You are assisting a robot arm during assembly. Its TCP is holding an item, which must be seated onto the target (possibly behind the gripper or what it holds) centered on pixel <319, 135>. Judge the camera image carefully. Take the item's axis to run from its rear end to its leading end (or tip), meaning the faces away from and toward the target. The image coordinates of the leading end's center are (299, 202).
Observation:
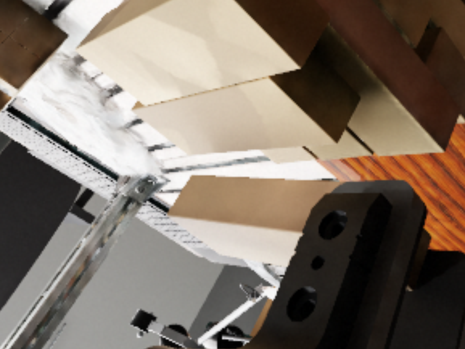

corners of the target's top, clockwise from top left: (266, 111), (323, 105), (374, 159), (316, 160)
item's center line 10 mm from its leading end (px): (284, 233)
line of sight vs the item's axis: 70 degrees
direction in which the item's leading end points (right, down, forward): [0.37, -0.79, 0.49]
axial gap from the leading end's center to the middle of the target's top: 22.5 mm
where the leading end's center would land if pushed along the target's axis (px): (332, 137)
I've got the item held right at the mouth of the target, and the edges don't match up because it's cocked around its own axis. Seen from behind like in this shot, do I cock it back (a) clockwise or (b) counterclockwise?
b
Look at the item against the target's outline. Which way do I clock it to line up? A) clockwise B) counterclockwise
B
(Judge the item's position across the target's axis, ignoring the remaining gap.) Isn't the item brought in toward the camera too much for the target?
Yes
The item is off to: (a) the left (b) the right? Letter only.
b
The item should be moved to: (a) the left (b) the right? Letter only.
a
